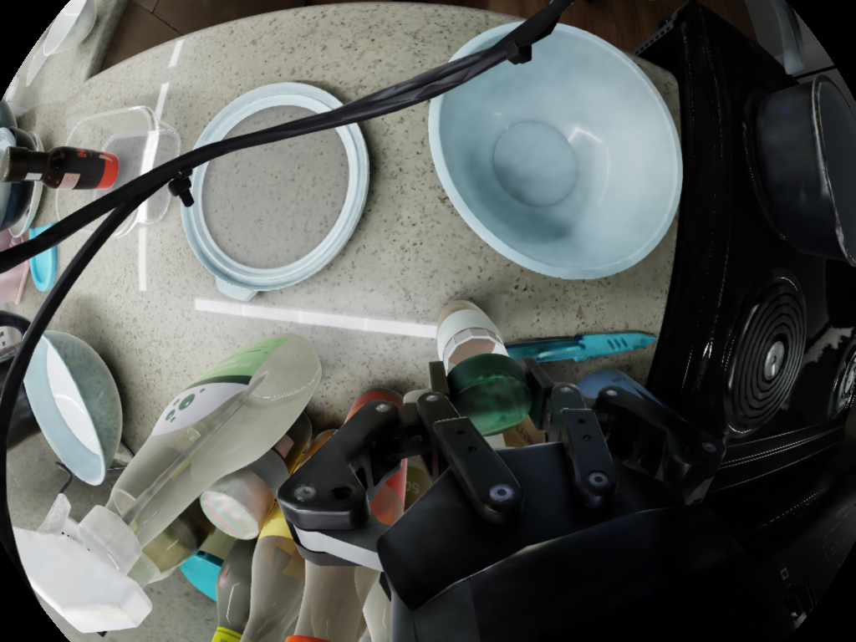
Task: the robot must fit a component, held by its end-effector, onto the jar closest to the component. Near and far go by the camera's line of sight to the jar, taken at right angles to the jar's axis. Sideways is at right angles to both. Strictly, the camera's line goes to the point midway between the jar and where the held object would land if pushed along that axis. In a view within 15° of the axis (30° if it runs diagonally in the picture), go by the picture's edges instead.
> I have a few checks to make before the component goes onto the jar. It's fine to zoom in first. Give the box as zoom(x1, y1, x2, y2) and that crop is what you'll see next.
zoom(400, 310, 570, 480)
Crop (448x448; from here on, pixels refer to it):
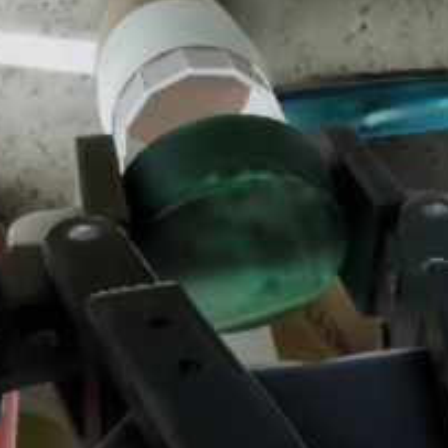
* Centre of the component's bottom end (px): (221, 198)
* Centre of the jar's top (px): (204, 151)
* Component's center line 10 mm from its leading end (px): (230, 236)
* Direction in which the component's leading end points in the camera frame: [-0.03, -0.54, 0.84]
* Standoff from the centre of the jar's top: 15 mm
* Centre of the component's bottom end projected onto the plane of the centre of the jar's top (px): (209, 167)
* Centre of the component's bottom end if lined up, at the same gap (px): (215, 181)
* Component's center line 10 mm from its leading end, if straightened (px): (230, 222)
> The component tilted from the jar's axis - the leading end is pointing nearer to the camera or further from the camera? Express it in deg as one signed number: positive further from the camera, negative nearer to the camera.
-18.6
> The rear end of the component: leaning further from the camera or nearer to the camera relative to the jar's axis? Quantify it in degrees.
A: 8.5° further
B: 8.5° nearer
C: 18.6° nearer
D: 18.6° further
D
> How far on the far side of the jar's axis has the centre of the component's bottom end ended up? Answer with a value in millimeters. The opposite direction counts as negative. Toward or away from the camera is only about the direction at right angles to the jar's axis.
4
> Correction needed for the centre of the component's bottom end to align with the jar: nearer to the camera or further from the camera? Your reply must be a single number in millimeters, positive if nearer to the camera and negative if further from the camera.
4
